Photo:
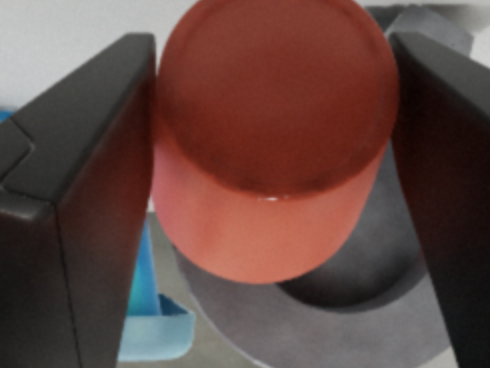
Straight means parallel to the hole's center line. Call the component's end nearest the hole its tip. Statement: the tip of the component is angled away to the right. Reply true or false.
true

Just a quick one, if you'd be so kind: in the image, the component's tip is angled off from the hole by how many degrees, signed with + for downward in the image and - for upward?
+8°

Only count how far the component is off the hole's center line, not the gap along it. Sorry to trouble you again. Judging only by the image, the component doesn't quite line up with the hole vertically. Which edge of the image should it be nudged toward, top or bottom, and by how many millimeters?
Bottom, 6 mm

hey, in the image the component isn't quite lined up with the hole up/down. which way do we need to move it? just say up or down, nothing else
down

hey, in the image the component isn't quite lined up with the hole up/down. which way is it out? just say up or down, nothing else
up

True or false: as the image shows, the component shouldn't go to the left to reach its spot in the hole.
True
